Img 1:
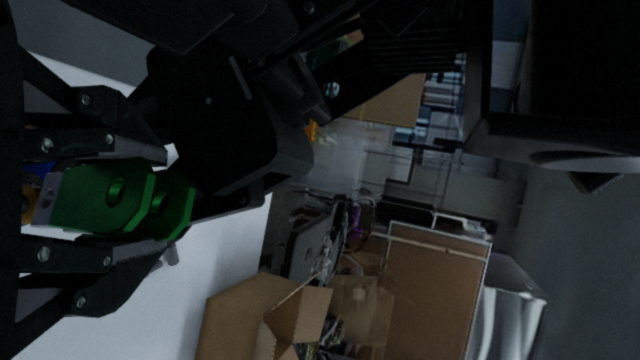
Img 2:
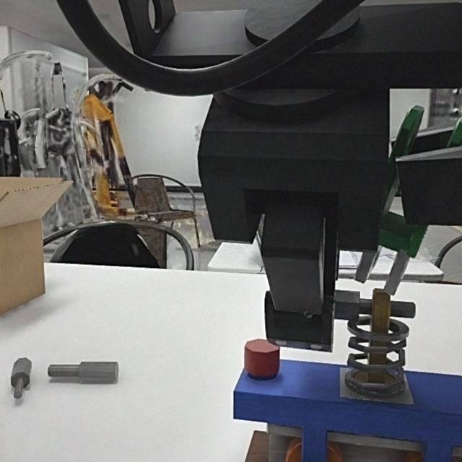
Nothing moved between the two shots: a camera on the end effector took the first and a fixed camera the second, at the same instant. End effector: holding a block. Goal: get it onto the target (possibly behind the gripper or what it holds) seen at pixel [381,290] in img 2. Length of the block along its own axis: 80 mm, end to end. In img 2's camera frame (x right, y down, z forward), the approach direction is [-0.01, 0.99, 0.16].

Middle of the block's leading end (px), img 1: [59, 204]
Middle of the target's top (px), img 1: [43, 207]
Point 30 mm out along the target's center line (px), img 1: [91, 221]
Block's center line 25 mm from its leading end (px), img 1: [88, 202]
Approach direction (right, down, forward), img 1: [-0.94, -0.20, 0.26]
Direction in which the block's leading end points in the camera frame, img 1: [-0.87, 0.06, 0.49]
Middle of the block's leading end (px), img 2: [378, 277]
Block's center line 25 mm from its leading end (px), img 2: [396, 231]
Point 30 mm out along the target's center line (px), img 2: [385, 229]
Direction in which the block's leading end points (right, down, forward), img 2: [-0.19, 0.88, 0.43]
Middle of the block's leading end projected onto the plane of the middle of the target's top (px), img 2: [378, 292]
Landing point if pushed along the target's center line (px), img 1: [49, 200]
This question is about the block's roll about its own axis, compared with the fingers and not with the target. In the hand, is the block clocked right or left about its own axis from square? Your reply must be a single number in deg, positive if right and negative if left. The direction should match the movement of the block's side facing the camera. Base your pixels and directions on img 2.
-14.1
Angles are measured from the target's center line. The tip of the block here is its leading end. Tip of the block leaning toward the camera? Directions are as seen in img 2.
No
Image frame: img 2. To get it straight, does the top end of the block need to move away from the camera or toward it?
Away
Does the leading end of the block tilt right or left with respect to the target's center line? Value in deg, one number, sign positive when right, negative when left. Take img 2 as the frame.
-15.0
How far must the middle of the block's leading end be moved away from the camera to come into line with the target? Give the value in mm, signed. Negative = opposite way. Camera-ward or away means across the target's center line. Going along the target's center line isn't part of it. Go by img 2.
3.5
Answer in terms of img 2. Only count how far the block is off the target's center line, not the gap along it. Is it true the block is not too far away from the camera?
Yes
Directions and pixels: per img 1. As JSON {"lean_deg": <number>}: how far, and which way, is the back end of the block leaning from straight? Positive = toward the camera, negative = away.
{"lean_deg": 17.7}
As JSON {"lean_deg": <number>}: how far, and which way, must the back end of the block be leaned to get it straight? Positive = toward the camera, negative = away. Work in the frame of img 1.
{"lean_deg": -17.7}
